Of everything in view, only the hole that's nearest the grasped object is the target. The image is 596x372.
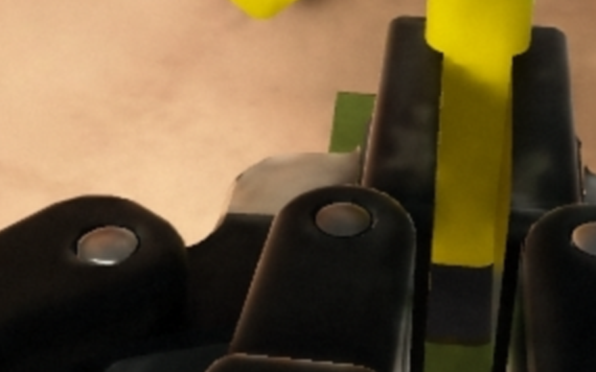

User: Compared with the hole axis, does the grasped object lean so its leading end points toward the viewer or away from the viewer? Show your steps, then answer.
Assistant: Leading end at [459, 251]
30 mm back along its center line: [476, 43]
If it were straight, that would be at [471, 122]
The difference has a component of 90.5 px away from the viewer
At about 7.78 px/mm, that's 90.5 / 7.78 = 11.6 mm
Its rear end leans asin(11.6 / 30) = 23° that way, so its leading end points toward the viewer
Answer: Toward

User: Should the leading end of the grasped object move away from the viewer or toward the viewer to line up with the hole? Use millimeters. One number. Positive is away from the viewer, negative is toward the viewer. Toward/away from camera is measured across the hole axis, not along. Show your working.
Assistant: Leading end at [459, 251], hole at [453, 296]
Gap along the axis ≈ 12.8 mm
Pushed straight in, it lands at [455, 295]
Its miss has a component of 0.8 px away from the viewer
Scale that way ≈ 7.16 px/mm
Offset = 0.8 / 7.16 = 0.1 mm
Answer: -0.1

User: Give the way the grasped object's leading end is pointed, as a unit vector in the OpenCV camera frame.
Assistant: [-0.06, 0.86, 0.51]

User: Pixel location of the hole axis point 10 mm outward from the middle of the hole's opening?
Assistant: [457, 262]

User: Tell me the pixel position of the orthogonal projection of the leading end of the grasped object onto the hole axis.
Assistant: [457, 252]

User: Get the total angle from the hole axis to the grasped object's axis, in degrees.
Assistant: 23°
